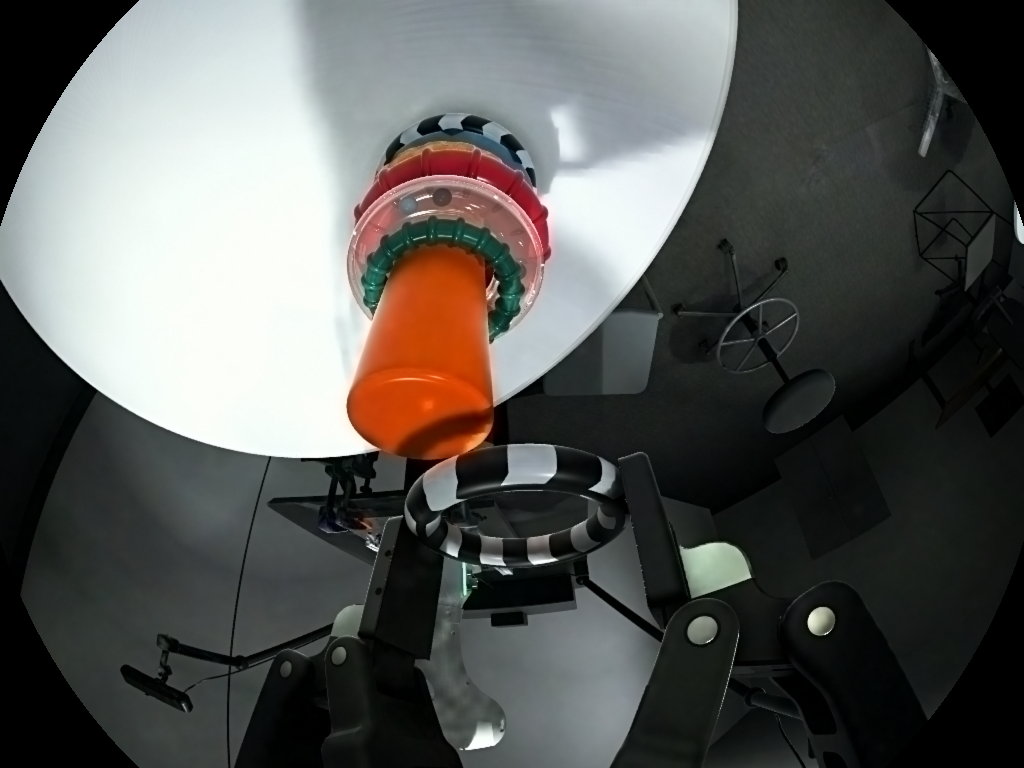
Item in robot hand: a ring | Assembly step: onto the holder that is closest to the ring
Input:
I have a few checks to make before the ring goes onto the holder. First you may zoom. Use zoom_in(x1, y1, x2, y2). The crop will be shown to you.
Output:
zoom_in(250, 170, 710, 630)
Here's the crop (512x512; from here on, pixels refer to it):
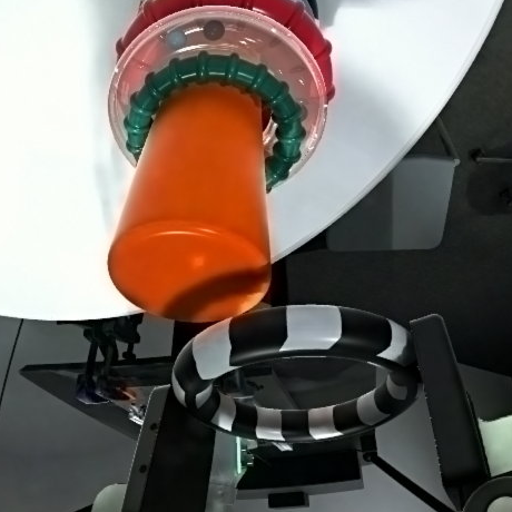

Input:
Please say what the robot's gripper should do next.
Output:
Tilt the ring's rear end 5° to the far side, pivoting on its leading end. Move the ring 26.7 mm left and 12.0 mm to the near side. Then guide it straight on.

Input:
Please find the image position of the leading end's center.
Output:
[298, 370]

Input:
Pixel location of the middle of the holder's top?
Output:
[187, 286]

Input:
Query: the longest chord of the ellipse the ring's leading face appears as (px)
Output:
234

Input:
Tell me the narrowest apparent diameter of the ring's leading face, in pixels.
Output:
114

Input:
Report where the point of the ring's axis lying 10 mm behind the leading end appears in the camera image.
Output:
[300, 407]

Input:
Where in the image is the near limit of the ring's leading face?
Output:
[314, 298]

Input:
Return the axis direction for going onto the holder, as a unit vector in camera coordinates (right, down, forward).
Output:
[-0.07, -0.75, 0.66]

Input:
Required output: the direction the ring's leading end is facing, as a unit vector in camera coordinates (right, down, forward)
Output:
[-0.04, -0.69, 0.72]

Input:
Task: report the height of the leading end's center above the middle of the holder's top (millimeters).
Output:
16.6

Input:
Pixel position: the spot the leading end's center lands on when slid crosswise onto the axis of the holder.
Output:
[182, 349]

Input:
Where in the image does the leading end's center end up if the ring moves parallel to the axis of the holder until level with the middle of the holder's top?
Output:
[293, 312]
